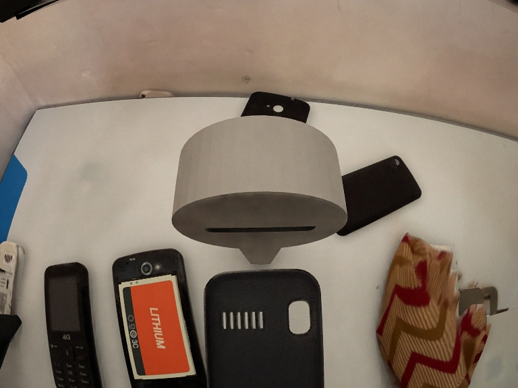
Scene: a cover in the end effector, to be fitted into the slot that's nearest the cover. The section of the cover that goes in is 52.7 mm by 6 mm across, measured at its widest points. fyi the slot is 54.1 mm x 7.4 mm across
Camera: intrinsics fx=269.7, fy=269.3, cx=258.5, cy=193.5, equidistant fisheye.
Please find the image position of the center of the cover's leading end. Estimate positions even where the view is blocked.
(261, 269)
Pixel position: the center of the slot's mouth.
(259, 229)
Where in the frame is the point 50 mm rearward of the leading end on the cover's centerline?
(265, 374)
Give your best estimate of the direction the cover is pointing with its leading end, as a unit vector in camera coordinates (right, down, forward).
[-0.04, -0.94, 0.34]
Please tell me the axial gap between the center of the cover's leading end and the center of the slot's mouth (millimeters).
19.9 mm
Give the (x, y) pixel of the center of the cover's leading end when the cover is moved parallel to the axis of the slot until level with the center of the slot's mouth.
(260, 228)
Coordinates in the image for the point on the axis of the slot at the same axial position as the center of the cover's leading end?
(260, 270)
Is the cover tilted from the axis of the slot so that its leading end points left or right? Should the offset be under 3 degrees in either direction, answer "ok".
ok
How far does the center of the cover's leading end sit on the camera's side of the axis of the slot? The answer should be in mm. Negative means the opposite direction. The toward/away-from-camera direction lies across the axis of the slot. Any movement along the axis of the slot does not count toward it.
2.2
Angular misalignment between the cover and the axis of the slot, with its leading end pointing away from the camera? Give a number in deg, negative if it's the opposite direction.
-5
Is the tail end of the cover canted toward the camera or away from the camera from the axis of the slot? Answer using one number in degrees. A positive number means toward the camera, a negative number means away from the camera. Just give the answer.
-5
